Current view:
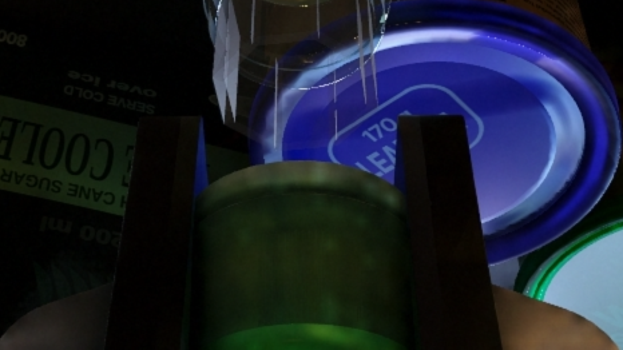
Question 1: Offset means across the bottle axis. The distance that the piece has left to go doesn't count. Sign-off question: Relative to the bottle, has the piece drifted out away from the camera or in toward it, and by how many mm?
Out away from the camera, 1.8 mm

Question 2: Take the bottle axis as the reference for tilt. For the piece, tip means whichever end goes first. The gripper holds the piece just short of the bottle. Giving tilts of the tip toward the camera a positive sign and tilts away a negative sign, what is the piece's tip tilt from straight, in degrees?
+10°

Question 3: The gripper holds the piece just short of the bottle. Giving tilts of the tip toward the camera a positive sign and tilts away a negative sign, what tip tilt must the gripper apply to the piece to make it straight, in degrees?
-10°

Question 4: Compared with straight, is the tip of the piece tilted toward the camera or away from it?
The tip is tilted 10° toward the camera.
